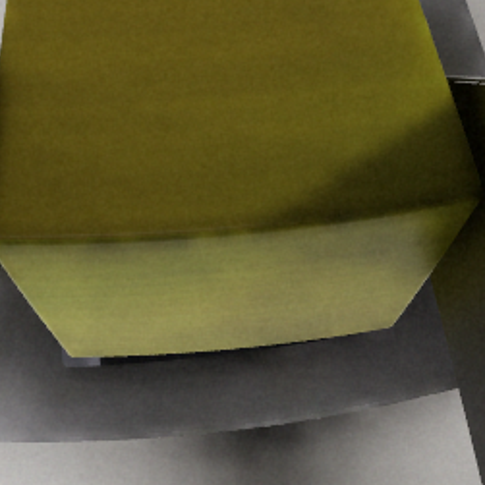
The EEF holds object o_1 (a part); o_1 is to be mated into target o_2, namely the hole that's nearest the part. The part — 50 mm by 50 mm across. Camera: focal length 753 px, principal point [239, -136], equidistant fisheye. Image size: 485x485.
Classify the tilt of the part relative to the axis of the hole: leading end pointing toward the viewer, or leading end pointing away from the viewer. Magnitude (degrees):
6.1° toward
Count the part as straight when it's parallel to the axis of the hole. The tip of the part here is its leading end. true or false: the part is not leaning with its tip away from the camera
true
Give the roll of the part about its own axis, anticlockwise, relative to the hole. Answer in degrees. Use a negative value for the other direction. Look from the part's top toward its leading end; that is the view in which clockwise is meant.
-1.2
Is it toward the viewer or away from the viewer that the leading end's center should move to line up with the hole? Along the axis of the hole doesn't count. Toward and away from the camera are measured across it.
Away
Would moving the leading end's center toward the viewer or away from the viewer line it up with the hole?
Away
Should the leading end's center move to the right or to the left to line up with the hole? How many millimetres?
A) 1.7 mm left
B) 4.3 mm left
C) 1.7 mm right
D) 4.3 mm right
A
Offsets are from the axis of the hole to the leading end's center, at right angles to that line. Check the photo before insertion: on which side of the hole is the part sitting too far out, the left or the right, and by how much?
The right, 1.7 mm
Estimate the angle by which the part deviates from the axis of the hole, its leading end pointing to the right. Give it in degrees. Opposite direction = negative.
-6.5
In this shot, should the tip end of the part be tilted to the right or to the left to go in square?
It should be tilted to the right.
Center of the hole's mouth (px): [205, 205]
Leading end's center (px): [217, 208]
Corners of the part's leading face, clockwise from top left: [70, 94], [336, 75], [394, 328], [68, 358]
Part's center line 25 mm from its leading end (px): [216, 136]
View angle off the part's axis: 24.2°
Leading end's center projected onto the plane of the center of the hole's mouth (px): [221, 222]
